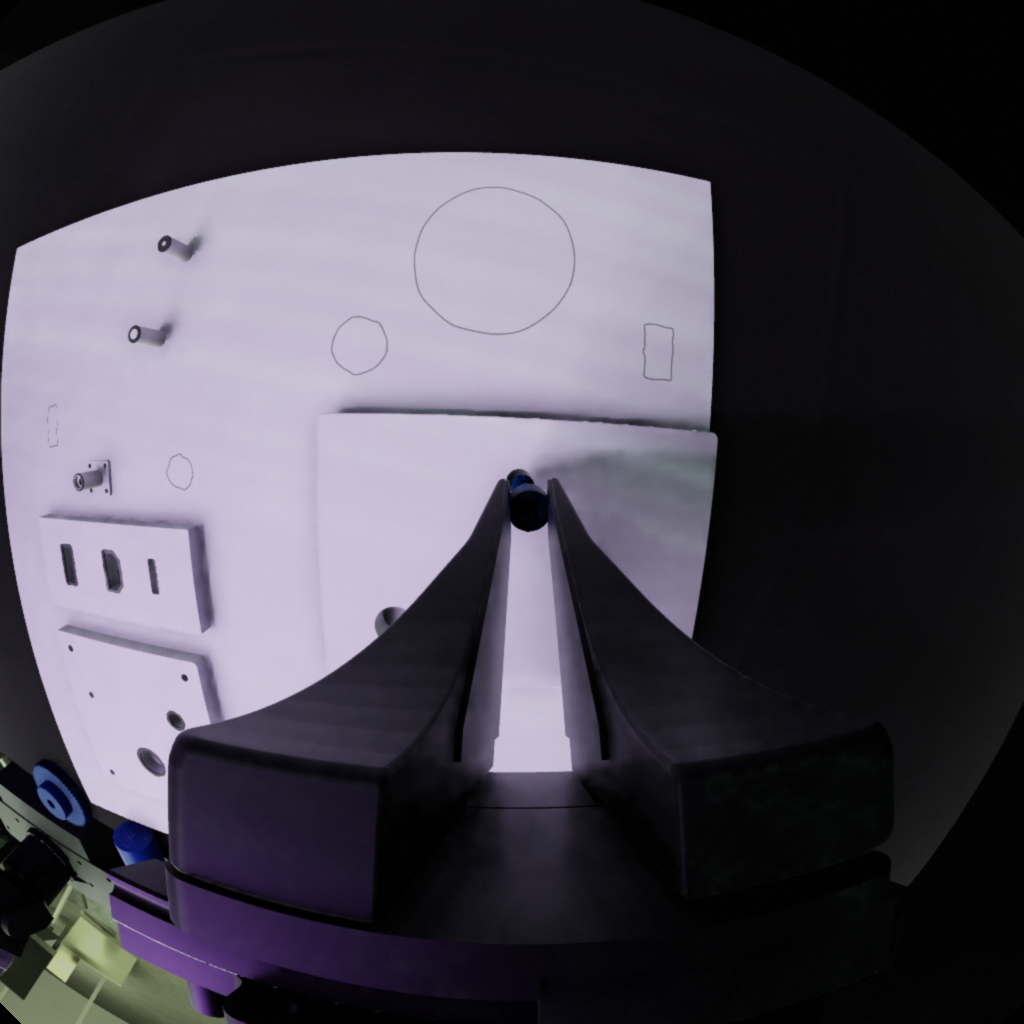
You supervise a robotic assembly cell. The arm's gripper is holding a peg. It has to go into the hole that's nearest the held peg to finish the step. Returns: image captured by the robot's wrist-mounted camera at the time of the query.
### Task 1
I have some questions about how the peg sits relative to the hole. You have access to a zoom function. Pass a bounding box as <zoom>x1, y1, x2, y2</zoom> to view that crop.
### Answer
<zoom>470, 420, 570, 520</zoom>
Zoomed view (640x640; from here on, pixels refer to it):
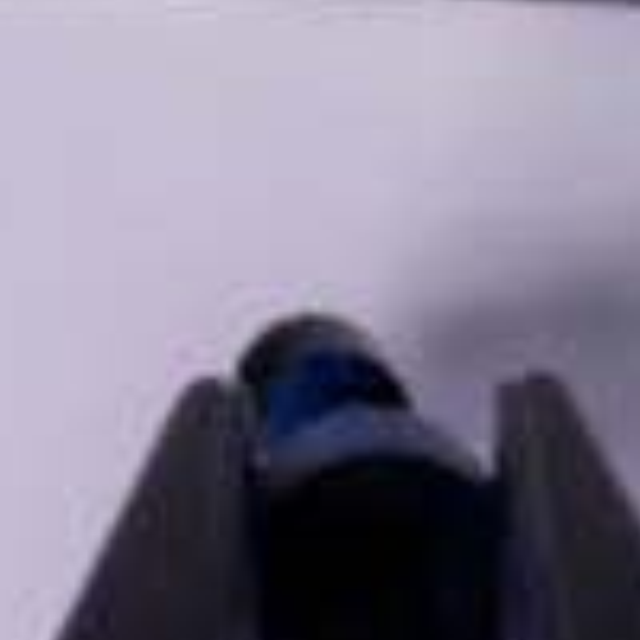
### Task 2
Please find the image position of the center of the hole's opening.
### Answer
[314, 393]
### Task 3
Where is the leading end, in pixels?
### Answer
[335, 419]
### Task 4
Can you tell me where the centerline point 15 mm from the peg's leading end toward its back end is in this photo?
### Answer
[358, 502]
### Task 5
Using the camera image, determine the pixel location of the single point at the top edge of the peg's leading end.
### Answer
[336, 345]
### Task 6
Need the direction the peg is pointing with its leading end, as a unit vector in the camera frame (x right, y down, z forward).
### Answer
[-0.05, -0.31, 0.95]
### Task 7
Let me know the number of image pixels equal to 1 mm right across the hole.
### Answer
18.0
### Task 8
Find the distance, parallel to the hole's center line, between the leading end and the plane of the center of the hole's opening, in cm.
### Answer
Can't tell exactly from nearly end-on: about 0 to 1.7 cm. A look from the side would help.
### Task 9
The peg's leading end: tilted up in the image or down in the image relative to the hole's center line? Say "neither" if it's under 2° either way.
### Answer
up
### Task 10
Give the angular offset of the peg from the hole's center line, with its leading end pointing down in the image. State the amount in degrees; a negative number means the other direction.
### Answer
-8
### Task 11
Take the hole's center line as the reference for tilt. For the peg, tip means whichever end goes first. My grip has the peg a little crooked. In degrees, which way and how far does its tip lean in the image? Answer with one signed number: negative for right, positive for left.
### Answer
2°
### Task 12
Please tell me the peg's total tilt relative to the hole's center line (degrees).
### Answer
8
